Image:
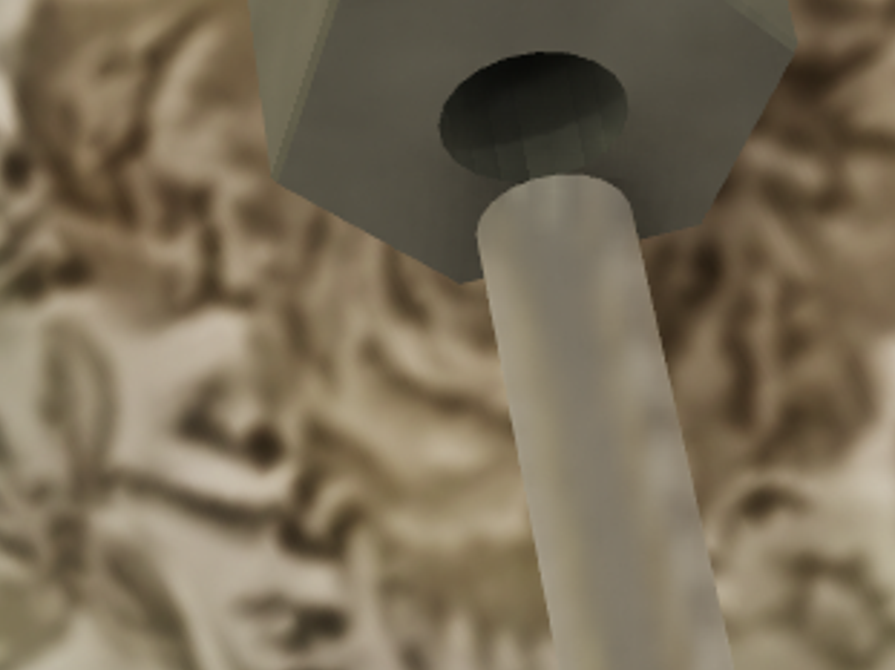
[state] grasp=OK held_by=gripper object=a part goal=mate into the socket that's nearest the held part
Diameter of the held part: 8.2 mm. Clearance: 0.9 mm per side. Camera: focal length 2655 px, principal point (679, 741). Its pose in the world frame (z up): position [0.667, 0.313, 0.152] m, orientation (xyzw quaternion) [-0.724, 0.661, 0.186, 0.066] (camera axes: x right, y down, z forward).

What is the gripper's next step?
Shift the part 0.002 m towards the camera. Then guide it straight in.
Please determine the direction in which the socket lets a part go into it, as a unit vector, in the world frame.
[0.77, 0.42, -0.48]
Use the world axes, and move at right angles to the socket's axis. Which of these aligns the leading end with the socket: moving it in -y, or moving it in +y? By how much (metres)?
0.000 m
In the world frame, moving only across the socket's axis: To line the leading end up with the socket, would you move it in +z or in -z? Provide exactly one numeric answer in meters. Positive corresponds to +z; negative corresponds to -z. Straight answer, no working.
+0.001
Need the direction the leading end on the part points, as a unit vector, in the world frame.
[0.76, 0.43, -0.48]
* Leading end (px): (554, 226)
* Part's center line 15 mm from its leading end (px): (603, 462)
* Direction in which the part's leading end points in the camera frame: [-0.18, -0.87, 0.45]
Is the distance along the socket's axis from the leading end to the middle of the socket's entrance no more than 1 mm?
No
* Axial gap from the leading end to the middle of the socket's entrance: 0.006 m
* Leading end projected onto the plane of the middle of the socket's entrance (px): (538, 141)
